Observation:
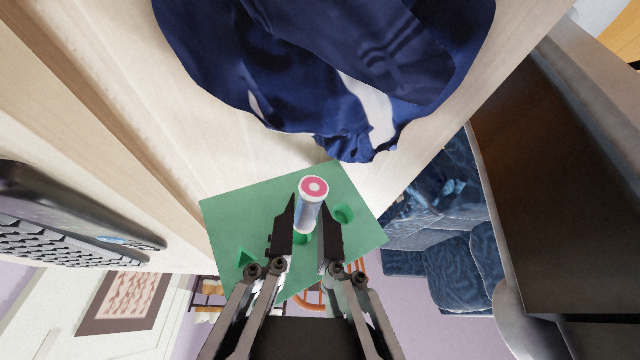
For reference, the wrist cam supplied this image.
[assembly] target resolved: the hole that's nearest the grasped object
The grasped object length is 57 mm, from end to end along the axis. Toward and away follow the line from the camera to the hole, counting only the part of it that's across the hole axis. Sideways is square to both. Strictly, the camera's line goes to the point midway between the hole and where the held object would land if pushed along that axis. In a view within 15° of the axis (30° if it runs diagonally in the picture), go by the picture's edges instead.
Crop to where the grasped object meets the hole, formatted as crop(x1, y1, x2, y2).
crop(240, 160, 350, 270)
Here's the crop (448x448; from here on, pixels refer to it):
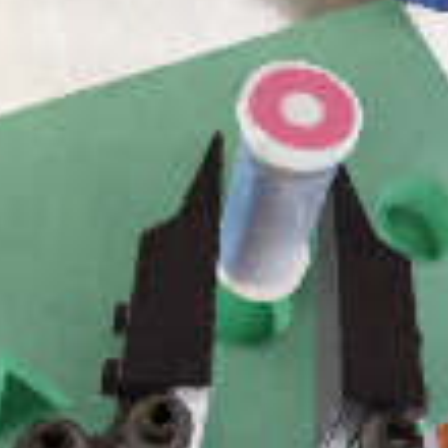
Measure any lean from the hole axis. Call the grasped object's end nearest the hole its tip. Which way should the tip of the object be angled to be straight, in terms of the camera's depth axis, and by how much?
Away from the camera, 7°
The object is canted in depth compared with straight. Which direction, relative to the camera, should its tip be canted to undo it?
Away from the camera
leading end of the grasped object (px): x=257, y=259
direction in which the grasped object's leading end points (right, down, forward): [-0.22, 0.62, 0.75]
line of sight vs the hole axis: 19°
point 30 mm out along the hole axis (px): x=262, y=251
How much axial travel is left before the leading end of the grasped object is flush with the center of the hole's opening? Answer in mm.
Can't tell exactly from this far: about 12 to 33 mm. A closer look would help.
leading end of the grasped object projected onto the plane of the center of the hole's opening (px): x=244, y=287
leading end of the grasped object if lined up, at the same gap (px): x=253, y=269
